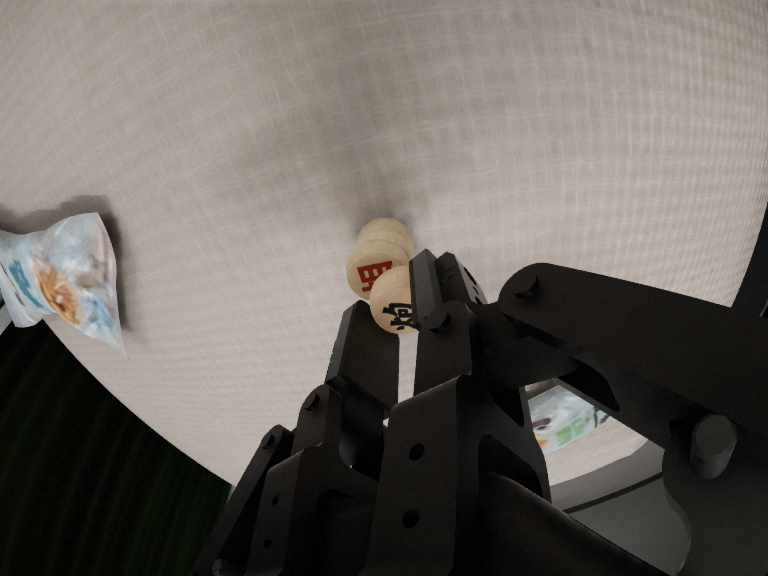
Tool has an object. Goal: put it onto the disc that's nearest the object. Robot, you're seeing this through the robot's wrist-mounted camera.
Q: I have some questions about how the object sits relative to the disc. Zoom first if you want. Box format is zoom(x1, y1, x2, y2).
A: zoom(310, 180, 500, 370)
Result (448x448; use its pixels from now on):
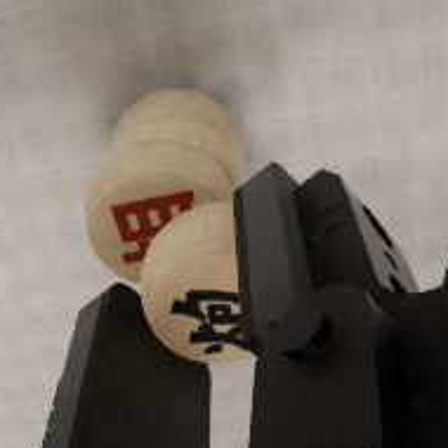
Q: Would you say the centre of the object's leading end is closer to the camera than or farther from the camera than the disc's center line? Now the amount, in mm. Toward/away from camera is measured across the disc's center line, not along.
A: farther, 0.9 mm
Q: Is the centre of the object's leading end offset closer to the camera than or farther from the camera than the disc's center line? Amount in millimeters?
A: farther, 0.9 mm
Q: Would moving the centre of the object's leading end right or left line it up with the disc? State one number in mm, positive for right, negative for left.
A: -9.2
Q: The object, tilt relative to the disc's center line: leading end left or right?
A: left
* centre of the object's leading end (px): (220, 262)
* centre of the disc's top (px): (160, 234)
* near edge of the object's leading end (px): (221, 197)
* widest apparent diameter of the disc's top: 147 px
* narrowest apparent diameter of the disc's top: 119 px
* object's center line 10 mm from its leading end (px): (229, 306)
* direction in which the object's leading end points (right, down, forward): [-0.07, -0.61, 0.79]
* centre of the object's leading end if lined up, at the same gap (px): (159, 259)
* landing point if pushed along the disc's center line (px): (218, 237)
